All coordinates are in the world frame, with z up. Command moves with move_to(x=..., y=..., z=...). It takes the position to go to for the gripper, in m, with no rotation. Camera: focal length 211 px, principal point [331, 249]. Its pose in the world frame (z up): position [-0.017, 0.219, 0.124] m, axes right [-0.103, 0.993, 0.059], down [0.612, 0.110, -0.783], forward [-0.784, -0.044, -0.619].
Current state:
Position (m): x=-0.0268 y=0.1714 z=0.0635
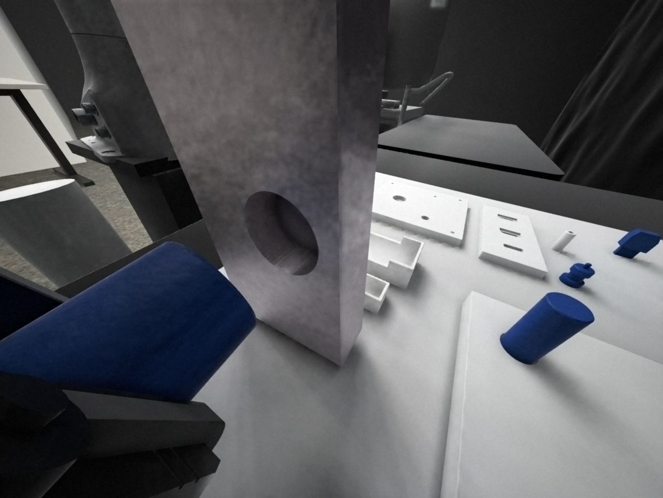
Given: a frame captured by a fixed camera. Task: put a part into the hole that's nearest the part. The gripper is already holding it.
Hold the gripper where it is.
move_to(x=-0.0268, y=0.1714, z=0.0635)

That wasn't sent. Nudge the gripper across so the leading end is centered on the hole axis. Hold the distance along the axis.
move_to(x=-0.0261, y=0.1729, z=0.0662)
